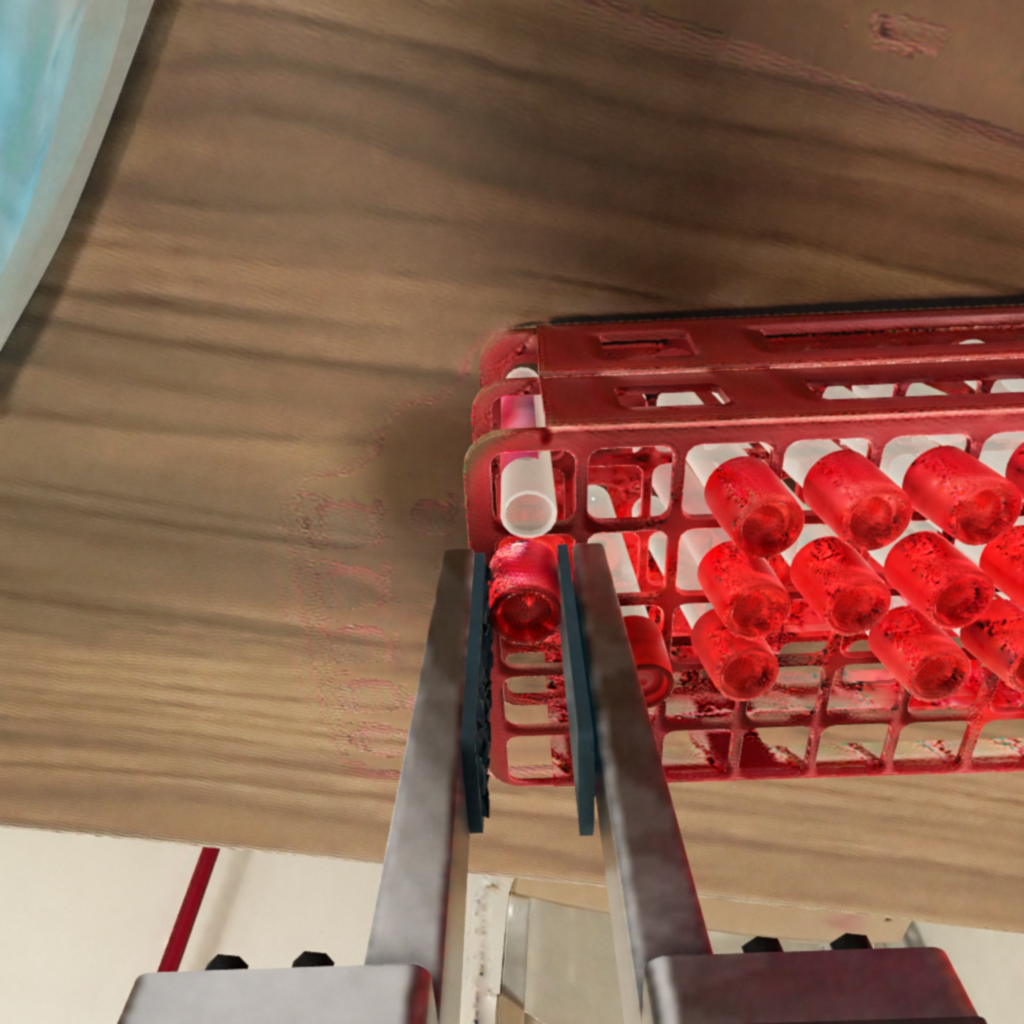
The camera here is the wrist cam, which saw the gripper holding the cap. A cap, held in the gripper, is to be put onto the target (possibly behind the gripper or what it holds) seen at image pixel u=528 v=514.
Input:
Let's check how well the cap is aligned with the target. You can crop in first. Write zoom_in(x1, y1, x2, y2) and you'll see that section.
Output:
zoom_in(350, 440, 620, 710)
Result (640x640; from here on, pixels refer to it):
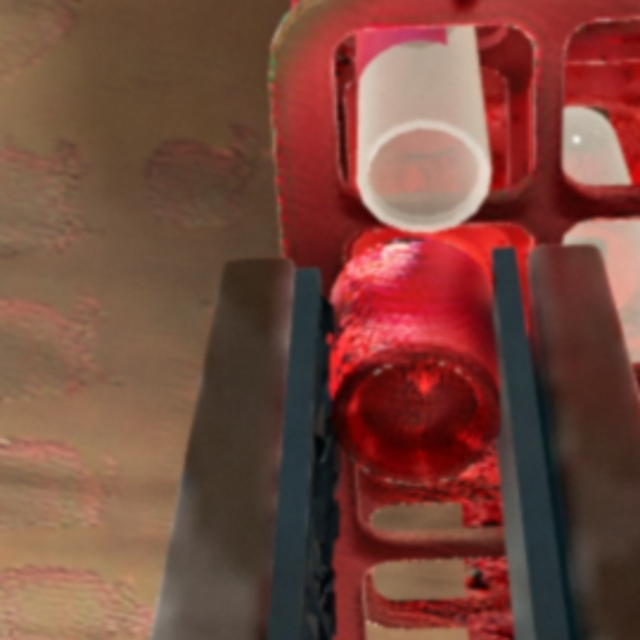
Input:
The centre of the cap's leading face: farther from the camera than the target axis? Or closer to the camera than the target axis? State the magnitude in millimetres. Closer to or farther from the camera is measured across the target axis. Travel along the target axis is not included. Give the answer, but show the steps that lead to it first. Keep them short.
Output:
Leading end at (413, 307), target at (423, 177)
Gap along the axis ≈ 1.5 mm
Pushed straight on, it lands at (413, 297)
Its miss has a component of 119.0 px farther from the camera
Scale that way ≈ 9.83 px/mm
Offset = 119.0 / 9.83 = 12.1 mm
Answer: farther, 12.1 mm
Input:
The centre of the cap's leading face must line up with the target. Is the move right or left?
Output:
right
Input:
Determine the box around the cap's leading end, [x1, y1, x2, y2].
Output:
[330, 235, 496, 376]
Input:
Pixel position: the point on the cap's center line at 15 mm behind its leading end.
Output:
(417, 408)
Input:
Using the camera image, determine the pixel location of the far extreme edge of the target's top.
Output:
(425, 235)
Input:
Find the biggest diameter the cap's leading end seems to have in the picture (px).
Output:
166 px
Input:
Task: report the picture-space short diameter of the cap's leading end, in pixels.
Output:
140 px
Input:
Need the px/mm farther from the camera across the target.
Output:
10.2
